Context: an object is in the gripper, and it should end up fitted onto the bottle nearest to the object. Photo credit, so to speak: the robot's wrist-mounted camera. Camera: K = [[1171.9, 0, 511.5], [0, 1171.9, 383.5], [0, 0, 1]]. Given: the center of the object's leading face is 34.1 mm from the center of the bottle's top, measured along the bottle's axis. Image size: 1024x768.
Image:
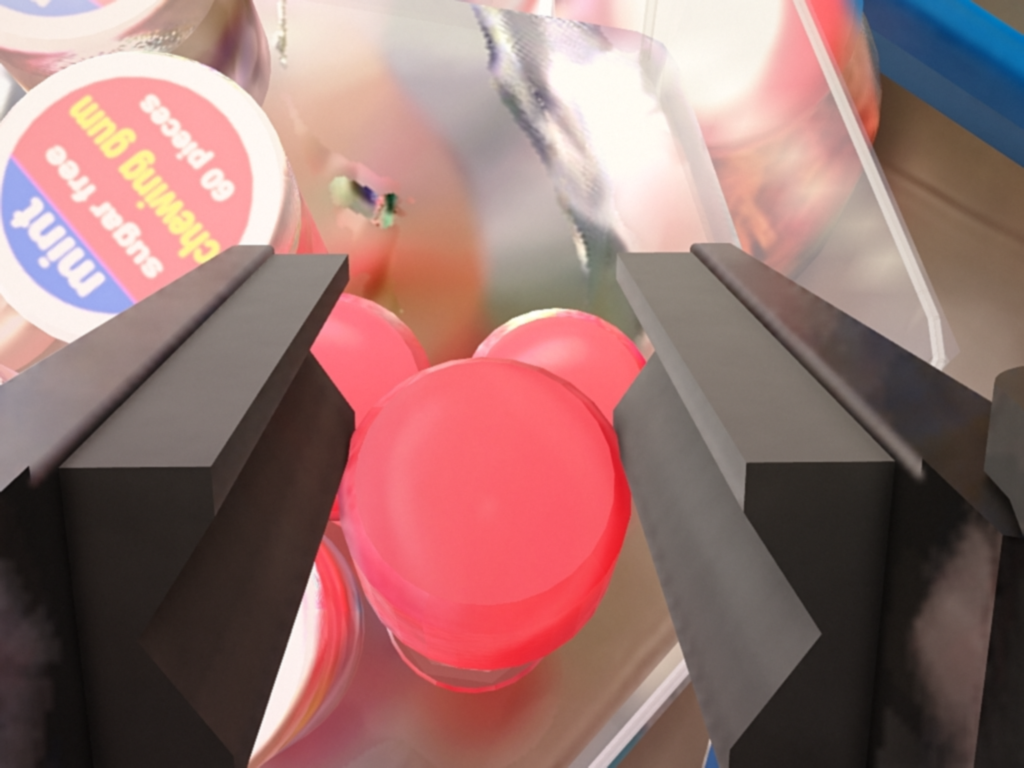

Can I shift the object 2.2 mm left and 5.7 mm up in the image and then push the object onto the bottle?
Not yet. That move goes the wrong way. Tilt the object's tail end 14° down in the image, pivoting on its leading end. Move the object 2.2 mm left and 5.7 mm down in the image. Then slide it straight on.

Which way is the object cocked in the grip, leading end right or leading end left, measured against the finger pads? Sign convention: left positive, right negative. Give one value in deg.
0

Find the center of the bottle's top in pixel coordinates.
[470, 597]

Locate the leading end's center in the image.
[485, 539]

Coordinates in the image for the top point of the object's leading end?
[485, 420]

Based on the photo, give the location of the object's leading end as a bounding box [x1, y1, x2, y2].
[355, 421, 614, 669]

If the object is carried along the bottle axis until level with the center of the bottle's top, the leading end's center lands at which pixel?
[486, 555]
